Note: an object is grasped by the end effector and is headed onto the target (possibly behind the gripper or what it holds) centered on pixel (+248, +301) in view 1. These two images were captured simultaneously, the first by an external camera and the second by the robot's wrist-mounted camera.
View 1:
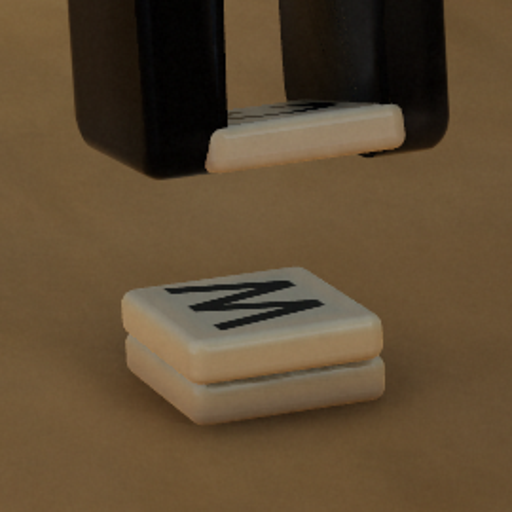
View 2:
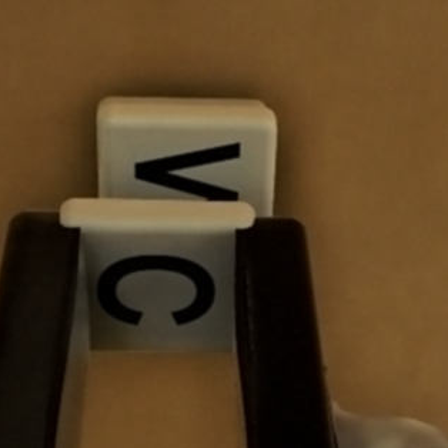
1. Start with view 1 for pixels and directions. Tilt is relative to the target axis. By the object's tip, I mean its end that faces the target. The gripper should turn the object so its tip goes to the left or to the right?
So the tip goes to the left.
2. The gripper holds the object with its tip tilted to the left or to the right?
The tip is tilted to the right.
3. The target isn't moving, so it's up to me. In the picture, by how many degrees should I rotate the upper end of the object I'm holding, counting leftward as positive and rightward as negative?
-4°
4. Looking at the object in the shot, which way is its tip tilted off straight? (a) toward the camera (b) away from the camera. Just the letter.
a
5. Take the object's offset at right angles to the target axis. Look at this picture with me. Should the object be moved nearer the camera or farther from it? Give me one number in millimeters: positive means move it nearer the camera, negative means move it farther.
+1.0 mm
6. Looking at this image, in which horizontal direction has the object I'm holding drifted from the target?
To the right.
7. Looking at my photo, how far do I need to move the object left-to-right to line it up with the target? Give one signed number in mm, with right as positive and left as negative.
-2.9 mm
